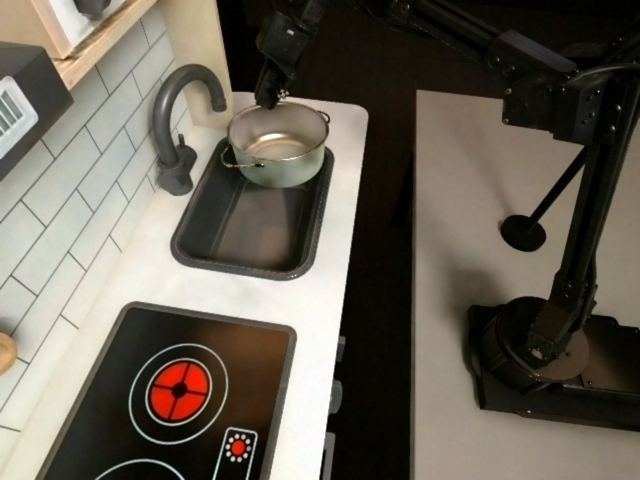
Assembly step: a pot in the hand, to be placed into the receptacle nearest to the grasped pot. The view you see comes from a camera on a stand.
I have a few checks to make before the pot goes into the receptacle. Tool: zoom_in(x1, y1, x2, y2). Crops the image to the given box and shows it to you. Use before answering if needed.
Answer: zoom_in(90, 0, 420, 330)
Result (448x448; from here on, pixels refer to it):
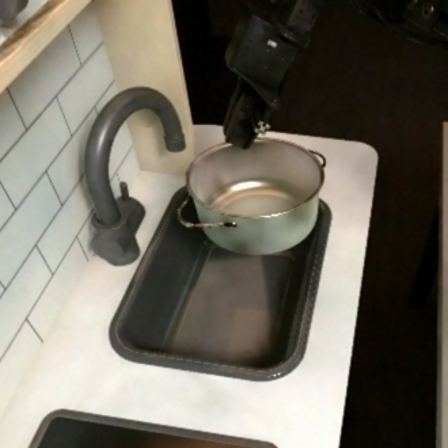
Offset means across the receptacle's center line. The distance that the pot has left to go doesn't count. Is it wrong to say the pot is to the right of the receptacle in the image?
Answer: No
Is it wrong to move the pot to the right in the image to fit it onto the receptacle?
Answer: Yes
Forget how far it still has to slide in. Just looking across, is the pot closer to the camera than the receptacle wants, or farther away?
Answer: farther away
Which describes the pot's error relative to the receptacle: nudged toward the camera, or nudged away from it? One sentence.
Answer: It's nudged away from the camera.
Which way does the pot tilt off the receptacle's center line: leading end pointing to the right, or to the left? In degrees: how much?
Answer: 0°
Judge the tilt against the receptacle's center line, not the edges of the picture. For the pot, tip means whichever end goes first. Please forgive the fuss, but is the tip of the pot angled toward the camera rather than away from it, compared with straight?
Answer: Yes
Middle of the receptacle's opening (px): [230, 264]
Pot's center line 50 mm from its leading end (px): [255, 175]
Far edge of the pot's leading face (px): [255, 191]
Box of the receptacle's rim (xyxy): [108, 181, 327, 374]
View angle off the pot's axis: 52°
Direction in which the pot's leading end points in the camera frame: [-0.02, 0.64, 0.77]
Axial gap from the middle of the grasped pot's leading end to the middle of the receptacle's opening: 41.6 mm
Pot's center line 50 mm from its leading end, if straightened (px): [256, 178]
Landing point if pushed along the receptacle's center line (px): [261, 252]
